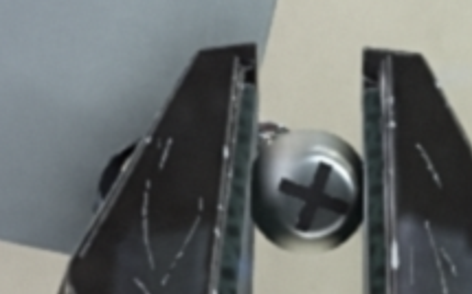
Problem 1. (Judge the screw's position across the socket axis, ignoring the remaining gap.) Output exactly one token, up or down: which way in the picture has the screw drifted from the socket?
up
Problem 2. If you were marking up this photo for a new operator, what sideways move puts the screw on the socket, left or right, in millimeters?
Left, 7.6 mm
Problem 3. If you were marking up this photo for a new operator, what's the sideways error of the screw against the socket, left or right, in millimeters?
Right, 7.6 mm
